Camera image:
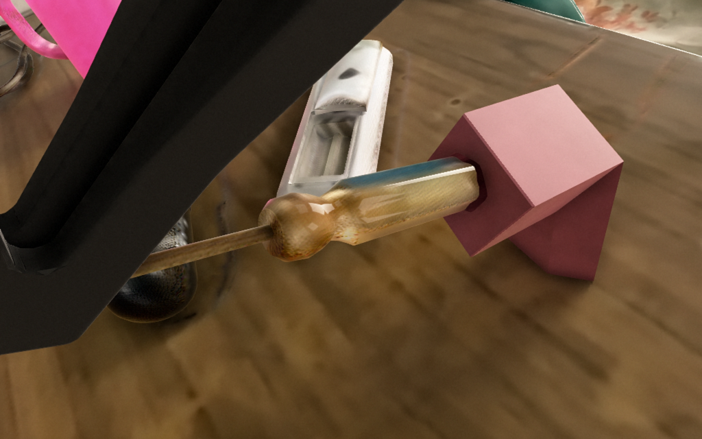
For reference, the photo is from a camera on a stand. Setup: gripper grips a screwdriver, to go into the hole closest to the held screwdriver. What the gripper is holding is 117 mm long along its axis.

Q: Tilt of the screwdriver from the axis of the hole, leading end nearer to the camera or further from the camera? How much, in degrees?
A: Further, 7°
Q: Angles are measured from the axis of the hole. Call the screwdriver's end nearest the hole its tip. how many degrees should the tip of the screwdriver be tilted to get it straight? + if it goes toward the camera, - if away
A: +7°
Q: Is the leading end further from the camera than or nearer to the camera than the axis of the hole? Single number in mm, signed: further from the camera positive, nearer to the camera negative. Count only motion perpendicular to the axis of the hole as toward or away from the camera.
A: -2
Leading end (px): (464, 181)
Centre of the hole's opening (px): (462, 182)
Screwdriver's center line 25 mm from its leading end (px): (392, 200)
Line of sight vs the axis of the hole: 46°
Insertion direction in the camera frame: [0.80, -0.32, 0.51]
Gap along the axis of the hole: 1 mm
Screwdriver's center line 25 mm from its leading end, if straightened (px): (388, 213)
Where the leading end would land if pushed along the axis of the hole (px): (468, 180)
